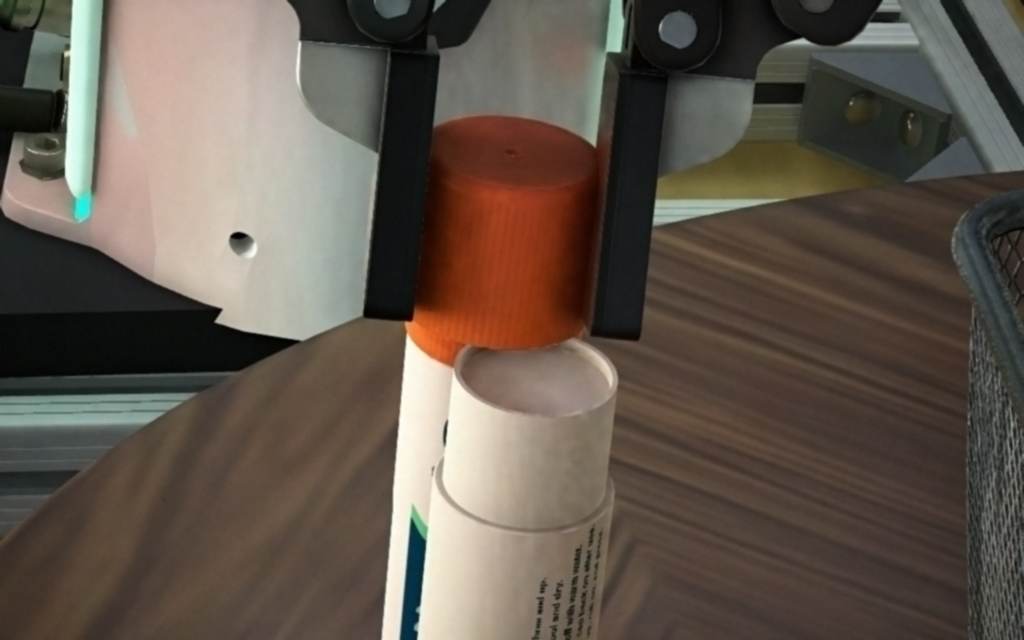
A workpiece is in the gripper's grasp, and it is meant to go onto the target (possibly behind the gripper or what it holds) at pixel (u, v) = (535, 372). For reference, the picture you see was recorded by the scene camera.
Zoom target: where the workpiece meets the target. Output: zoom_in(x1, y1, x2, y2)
zoom_in(140, 20, 660, 540)
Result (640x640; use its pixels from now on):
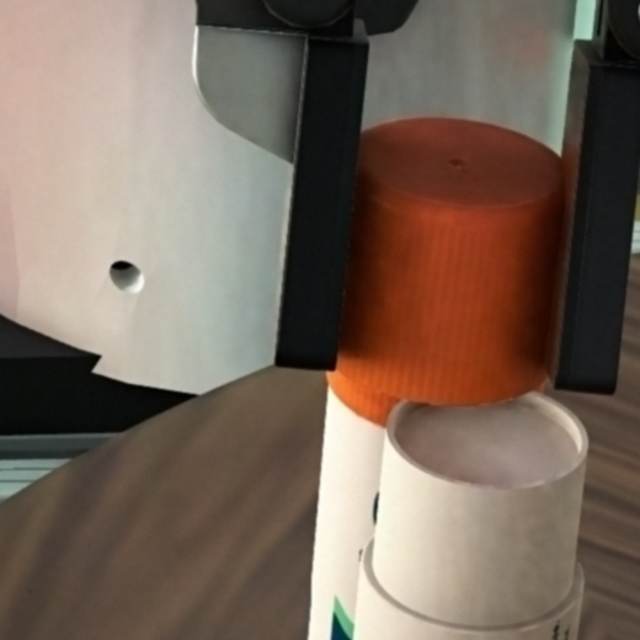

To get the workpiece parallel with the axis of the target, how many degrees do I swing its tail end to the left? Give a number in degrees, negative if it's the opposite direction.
2

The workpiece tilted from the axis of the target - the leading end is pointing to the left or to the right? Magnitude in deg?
2 degrees left

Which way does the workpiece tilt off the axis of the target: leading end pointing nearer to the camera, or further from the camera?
nearer

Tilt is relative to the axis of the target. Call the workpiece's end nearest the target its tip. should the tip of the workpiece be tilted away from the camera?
yes
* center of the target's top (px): [487, 433]
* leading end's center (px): [433, 351]
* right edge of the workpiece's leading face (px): [551, 367]
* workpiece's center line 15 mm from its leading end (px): [449, 236]
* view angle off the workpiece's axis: 64 degrees
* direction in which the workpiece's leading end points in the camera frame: [-0.12, 0.89, 0.45]
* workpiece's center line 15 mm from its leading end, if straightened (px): [445, 240]
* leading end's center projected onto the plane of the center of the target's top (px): [426, 425]
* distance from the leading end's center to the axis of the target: 7 mm
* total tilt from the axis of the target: 4 degrees
